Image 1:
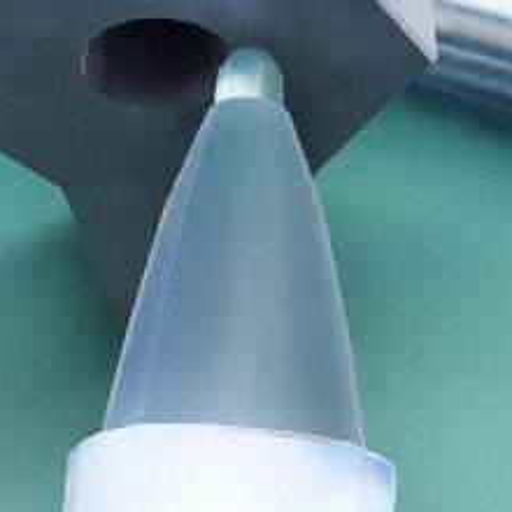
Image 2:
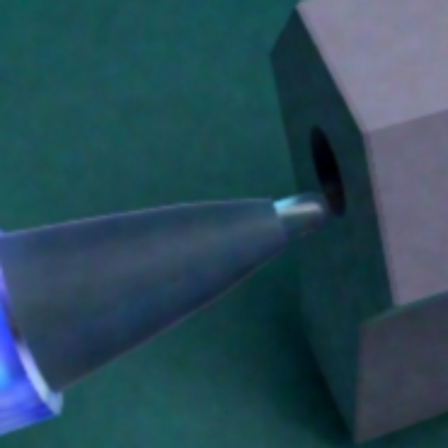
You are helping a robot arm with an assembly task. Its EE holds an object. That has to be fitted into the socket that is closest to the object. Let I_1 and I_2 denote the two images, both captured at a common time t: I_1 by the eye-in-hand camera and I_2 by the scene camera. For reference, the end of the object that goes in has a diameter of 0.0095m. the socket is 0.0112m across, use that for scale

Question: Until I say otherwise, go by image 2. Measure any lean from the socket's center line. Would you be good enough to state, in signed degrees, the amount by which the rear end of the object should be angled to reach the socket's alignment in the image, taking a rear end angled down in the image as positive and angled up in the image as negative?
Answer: -5°
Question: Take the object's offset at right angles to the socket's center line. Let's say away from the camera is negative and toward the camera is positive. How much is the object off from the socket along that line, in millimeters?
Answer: +6.8 mm
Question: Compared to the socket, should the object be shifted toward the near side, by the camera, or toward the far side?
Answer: Toward the far side, 6.8 mm.
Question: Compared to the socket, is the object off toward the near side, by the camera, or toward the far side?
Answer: Toward the near side, 6.8 mm.
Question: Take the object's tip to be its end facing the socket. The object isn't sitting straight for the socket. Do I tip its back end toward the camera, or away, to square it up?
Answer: Toward
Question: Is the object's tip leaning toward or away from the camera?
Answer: It's leaning toward the camera.
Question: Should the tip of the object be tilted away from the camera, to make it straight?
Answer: Yes
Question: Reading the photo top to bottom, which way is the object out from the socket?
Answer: Toward the bottom
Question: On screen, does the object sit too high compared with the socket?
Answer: No
